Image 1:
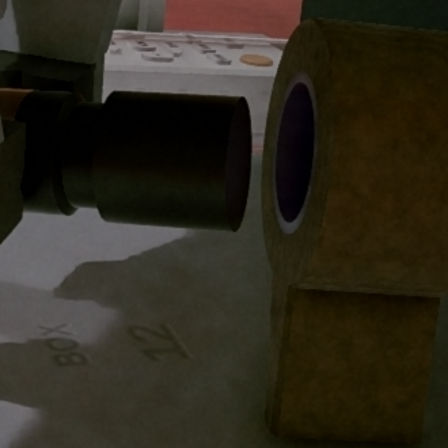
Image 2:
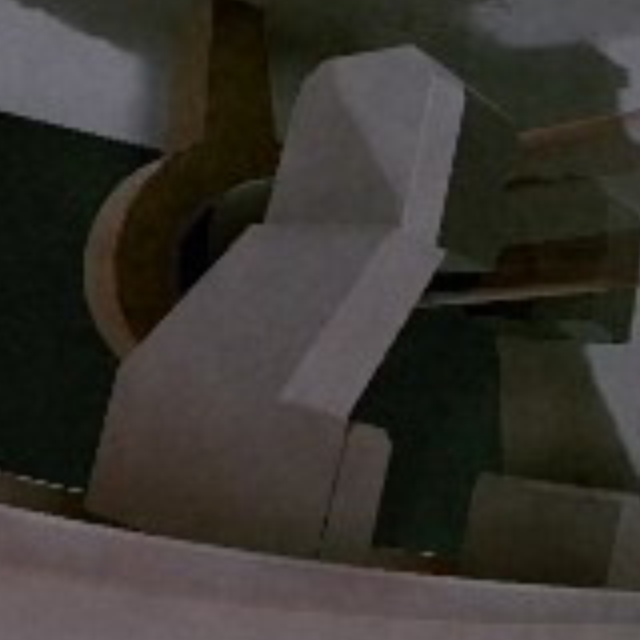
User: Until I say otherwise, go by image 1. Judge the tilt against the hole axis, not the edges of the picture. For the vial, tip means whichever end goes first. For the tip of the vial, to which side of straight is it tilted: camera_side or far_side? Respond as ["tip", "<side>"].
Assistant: ["tip", "camera_side"]
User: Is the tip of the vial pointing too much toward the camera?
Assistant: Yes
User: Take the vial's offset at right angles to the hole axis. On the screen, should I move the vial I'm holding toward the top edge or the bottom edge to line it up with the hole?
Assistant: top
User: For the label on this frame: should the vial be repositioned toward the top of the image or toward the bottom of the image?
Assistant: Top
